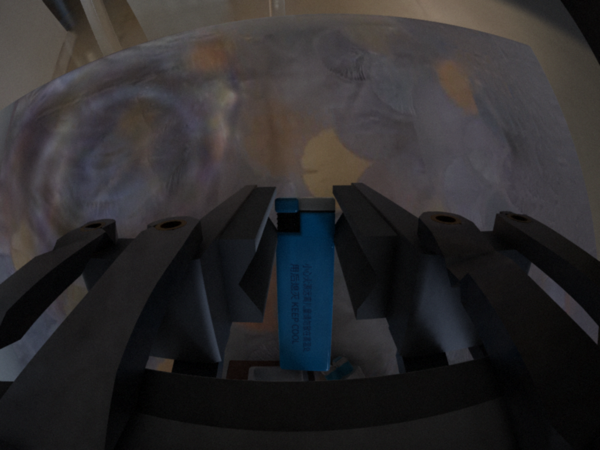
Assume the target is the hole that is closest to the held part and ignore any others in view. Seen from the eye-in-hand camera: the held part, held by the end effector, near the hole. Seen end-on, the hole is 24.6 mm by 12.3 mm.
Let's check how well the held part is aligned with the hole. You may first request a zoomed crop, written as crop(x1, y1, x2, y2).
crop(190, 190, 420, 420)
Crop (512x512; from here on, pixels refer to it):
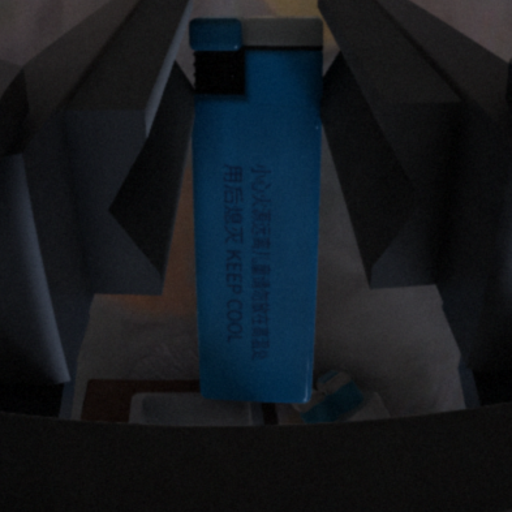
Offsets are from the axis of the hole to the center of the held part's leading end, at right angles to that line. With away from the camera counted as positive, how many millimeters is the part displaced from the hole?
-1 mm
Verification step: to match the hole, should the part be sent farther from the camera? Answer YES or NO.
YES
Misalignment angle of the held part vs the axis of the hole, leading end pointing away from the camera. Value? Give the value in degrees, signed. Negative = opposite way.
-4
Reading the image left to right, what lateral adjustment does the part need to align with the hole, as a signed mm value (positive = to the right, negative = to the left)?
-13 mm
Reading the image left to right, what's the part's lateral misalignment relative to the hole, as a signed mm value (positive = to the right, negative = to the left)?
+13 mm
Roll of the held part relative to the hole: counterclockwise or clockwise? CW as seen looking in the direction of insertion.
Clockwise
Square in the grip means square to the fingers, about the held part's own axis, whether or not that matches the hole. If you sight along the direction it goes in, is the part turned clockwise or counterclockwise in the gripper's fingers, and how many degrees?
Clockwise, 5 degrees
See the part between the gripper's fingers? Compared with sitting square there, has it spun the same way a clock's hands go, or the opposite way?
It has spun the same way as a clock's hands, by 5°.
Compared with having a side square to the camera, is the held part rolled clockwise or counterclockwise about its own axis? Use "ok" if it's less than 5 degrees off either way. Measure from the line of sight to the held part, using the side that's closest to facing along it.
ok
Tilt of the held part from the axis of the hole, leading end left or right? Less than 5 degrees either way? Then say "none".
none
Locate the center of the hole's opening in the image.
(195, 413)
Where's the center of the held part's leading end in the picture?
(256, 389)
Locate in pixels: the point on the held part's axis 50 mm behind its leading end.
(257, 172)
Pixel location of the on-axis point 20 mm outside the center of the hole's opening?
(192, 345)
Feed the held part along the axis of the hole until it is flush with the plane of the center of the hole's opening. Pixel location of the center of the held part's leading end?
(256, 416)
